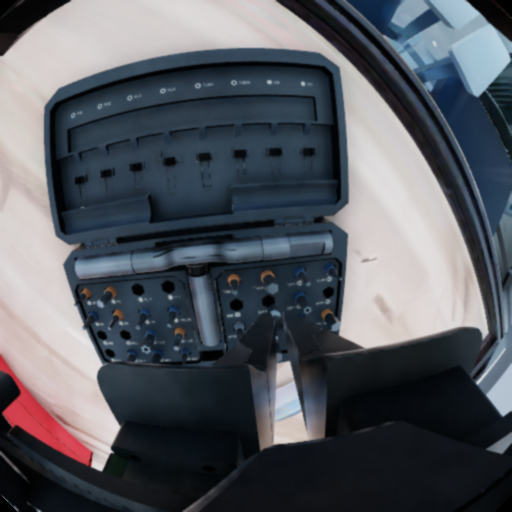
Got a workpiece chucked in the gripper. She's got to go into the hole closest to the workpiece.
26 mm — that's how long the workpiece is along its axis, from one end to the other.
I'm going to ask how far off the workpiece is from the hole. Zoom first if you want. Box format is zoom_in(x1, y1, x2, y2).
zoom_in(210, 250, 330, 370)
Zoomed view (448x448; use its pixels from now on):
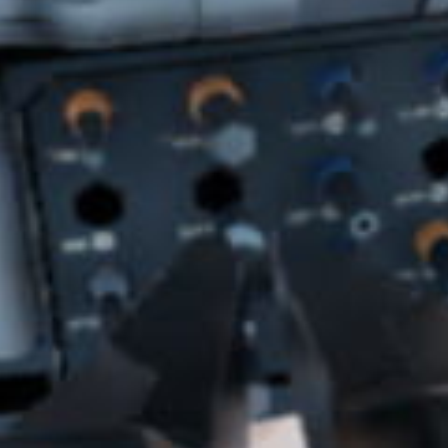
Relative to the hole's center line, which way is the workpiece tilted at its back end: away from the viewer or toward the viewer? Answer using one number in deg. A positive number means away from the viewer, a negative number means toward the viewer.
-16
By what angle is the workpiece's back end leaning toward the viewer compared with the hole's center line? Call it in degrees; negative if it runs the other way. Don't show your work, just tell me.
16
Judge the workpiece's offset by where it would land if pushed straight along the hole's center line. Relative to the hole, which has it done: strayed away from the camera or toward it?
toward
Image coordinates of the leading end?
(234, 226)
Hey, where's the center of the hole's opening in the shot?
(219, 191)
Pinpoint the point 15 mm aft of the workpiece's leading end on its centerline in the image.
(244, 263)
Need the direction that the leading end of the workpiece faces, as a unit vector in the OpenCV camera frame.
[-0.02, -0.07, 1.00]
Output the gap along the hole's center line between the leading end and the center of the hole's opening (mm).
15.2
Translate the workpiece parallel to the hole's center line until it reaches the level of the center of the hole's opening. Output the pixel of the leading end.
(214, 173)
